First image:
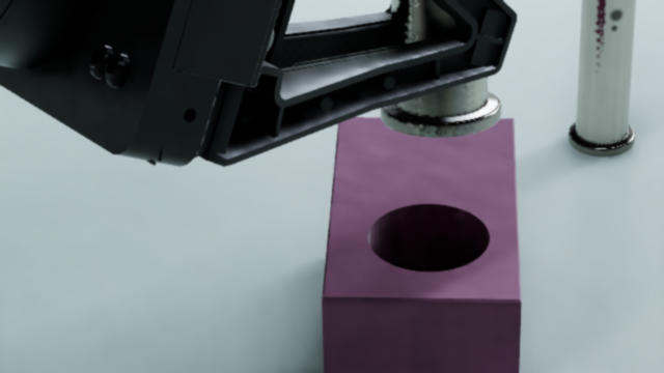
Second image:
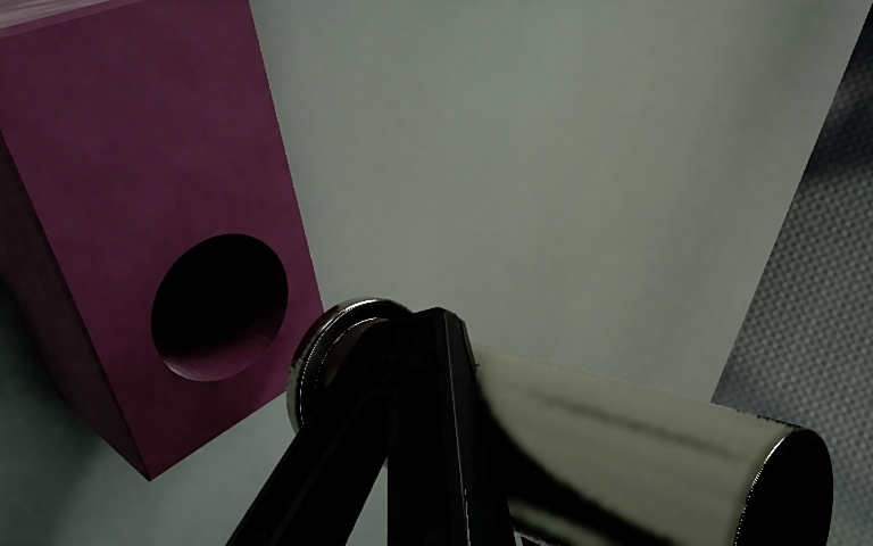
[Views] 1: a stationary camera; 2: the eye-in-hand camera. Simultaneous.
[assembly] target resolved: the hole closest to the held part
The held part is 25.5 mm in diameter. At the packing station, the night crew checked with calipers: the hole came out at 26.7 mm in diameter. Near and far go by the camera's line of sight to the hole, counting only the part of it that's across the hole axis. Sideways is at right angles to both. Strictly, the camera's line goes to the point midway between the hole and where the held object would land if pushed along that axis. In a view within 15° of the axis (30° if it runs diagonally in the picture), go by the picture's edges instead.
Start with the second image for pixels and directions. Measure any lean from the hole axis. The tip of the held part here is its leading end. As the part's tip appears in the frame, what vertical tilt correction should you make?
Tip tilted up

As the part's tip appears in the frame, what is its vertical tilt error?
Tip tilted down

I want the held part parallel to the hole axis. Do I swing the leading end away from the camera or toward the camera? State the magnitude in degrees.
Toward, 10 degrees

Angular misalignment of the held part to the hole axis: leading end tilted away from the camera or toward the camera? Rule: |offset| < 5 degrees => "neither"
Away

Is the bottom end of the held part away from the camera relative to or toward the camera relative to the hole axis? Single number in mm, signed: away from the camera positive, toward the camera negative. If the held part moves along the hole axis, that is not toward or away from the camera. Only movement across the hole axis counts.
+3.4

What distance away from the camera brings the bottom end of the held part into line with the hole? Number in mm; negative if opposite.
-3.4
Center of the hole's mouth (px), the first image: (428, 237)
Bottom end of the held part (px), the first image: (440, 117)
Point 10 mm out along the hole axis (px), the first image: (429, 199)
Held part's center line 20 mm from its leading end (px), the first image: (439, 27)
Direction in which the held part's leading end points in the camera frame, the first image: [0.03, 0.93, 0.37]
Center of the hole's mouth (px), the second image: (224, 308)
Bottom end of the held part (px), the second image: (358, 379)
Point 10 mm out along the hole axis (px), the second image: (257, 327)
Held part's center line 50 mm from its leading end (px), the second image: (646, 486)
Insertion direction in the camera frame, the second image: [-0.71, -0.27, 0.64]
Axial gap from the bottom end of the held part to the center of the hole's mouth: 32.2 mm
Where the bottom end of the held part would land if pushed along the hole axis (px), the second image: (239, 313)
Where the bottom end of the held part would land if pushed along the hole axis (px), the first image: (439, 243)

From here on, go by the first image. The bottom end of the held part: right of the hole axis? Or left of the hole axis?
Right

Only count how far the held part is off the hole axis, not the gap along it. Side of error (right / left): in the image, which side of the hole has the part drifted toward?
Right
